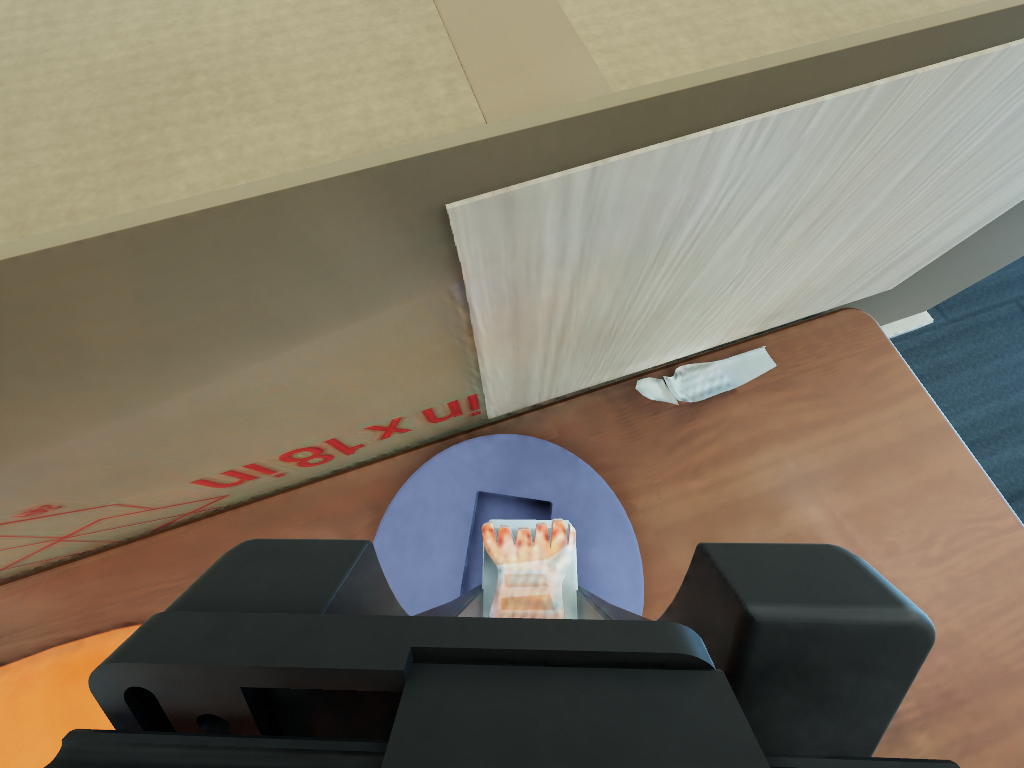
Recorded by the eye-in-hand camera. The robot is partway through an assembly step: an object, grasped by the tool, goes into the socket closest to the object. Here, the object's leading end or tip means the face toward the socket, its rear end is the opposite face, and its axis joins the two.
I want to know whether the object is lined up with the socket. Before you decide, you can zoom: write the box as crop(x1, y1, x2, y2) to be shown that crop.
crop(330, 348, 750, 768)
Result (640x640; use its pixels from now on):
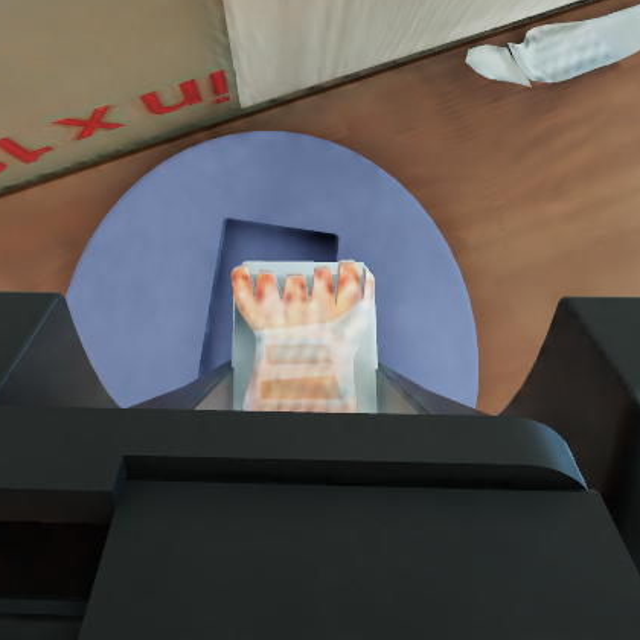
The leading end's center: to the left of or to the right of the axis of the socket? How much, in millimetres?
11.4 mm right
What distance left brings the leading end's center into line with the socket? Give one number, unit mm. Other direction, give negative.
11.4
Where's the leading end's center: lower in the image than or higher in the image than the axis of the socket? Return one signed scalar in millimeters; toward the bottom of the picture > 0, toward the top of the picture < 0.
8.5
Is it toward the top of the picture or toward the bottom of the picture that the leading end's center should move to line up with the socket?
up
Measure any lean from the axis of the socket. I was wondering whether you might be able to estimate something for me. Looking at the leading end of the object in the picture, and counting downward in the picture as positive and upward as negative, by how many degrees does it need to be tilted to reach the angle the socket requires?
+4.6°
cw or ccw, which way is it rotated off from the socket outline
ccw
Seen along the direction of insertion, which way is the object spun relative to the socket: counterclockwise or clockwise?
It's spun counterclockwise.
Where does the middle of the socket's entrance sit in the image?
x=266, y=340
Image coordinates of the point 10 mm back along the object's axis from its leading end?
x=304, y=400
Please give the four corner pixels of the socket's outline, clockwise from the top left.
x=223, y=217, x=339, y=234, x=315, y=482, x=183, y=459
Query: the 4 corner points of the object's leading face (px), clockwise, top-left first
x=242, y=260, x=364, y=261, x=373, y=527, x=238, y=523
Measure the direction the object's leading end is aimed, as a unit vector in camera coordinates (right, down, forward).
[0.04, 0.23, 0.97]
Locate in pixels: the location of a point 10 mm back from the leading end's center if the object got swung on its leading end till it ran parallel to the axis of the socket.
x=305, y=397
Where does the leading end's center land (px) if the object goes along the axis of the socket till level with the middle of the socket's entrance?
x=302, y=370
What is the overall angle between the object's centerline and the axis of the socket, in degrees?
4.9
